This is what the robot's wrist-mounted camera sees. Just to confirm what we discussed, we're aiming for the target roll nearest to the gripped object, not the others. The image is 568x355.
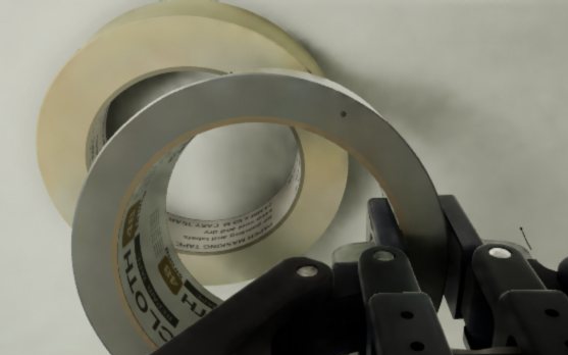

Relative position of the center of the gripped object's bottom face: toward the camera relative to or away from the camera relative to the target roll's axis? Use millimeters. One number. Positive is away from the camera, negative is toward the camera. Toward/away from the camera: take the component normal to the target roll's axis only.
1
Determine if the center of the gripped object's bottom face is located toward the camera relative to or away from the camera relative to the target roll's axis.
away
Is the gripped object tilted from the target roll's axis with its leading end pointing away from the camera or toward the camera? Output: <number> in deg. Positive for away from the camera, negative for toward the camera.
17
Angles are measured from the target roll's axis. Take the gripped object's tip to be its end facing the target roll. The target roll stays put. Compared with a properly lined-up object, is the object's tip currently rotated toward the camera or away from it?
The tip is rotated 17° away from the camera.
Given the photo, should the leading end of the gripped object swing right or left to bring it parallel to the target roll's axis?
left
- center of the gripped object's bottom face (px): (274, 214)
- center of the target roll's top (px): (198, 171)
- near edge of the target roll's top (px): (206, 16)
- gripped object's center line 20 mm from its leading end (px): (270, 232)
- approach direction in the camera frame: [-0.09, -0.54, 0.84]
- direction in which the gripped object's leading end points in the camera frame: [-0.02, -0.26, 0.96]
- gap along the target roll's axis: 23 mm
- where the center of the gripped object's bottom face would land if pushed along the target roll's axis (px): (274, 181)
